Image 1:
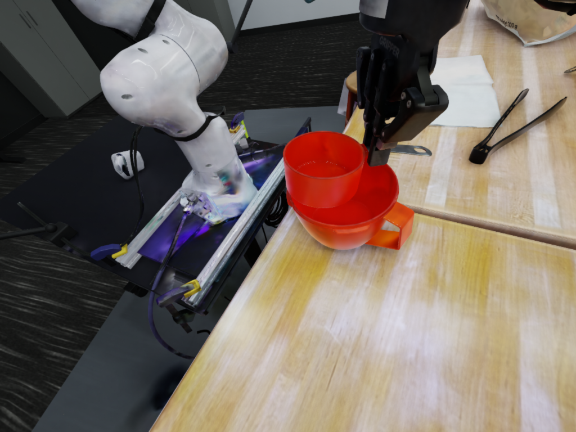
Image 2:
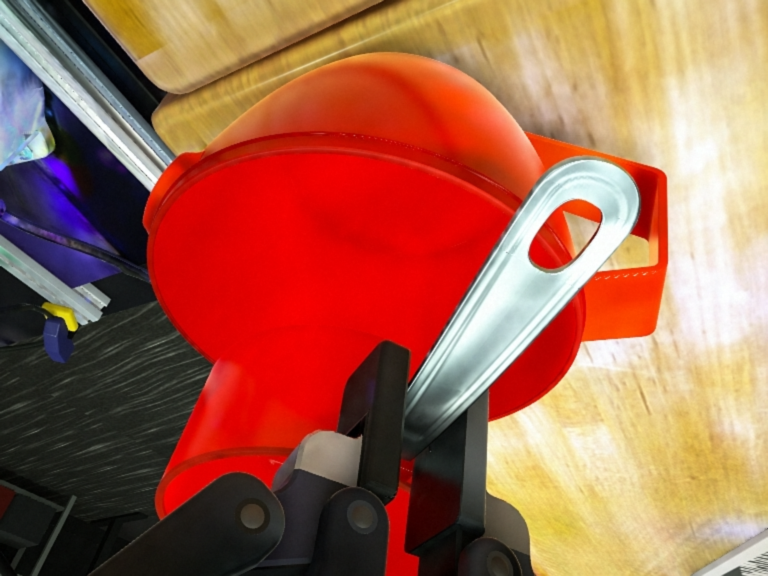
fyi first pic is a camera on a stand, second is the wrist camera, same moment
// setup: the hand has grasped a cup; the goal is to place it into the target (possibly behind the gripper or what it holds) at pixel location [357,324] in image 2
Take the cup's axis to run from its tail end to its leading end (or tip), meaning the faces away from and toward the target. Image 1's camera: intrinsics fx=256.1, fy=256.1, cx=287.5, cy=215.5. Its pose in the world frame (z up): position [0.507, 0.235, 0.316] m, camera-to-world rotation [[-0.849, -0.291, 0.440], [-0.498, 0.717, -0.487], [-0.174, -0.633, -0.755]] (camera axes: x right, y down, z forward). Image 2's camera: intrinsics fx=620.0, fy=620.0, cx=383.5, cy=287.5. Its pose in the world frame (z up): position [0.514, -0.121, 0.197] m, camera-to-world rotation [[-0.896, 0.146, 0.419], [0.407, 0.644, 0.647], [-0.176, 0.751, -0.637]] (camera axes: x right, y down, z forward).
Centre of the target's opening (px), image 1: (341, 183)
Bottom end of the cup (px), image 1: (321, 183)
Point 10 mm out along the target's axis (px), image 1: (341, 177)
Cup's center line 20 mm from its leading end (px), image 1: (322, 170)
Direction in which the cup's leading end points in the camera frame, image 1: [0.05, 0.66, 0.75]
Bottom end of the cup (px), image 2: (336, 410)
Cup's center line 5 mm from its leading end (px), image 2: (333, 423)
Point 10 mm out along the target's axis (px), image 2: (351, 350)
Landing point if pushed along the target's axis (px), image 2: (347, 369)
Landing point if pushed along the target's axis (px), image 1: (322, 192)

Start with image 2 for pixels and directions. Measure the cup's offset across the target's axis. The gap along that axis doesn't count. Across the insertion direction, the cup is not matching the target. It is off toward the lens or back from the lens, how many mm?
Back from the lens, 27.8 mm.

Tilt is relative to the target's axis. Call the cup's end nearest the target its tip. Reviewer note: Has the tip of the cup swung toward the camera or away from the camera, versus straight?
The tip has swung 7° away from the camera.

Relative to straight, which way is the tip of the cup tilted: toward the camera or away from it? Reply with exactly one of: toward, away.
away

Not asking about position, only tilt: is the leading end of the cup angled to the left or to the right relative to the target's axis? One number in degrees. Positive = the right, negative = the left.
-2
